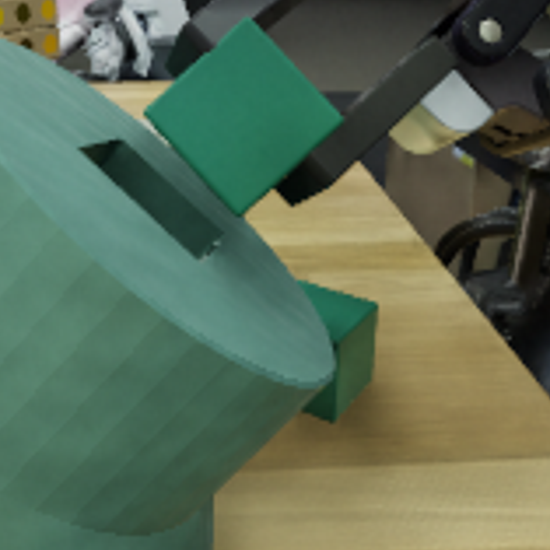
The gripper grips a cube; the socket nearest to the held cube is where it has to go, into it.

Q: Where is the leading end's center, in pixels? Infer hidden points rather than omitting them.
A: [192, 169]

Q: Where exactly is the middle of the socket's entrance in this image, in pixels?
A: [157, 195]

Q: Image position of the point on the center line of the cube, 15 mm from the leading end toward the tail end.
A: [250, 116]

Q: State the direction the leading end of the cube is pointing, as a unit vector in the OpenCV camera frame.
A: [-0.74, 0.67, -0.01]

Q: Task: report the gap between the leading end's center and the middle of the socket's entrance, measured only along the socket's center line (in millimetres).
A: 7 mm

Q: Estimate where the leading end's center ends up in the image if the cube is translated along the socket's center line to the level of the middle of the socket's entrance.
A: [166, 197]

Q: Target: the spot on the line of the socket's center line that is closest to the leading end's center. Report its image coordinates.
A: [183, 166]

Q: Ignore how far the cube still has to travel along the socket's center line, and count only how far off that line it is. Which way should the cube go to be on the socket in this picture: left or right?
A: left

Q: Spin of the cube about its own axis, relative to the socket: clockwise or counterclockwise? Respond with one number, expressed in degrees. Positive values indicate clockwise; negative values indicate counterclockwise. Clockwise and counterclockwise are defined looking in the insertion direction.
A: +1

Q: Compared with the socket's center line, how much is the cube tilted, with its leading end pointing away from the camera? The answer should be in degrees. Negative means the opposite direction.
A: -11

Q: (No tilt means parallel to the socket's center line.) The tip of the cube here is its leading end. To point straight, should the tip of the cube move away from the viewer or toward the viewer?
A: away

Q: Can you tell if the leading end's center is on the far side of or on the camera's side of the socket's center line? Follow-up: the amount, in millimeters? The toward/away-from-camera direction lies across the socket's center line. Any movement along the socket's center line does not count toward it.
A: Can't tell exactly from this view: probably between 1 mm to the camera's side and 11 mm to the far side. I'd look again from closer, or from another side.
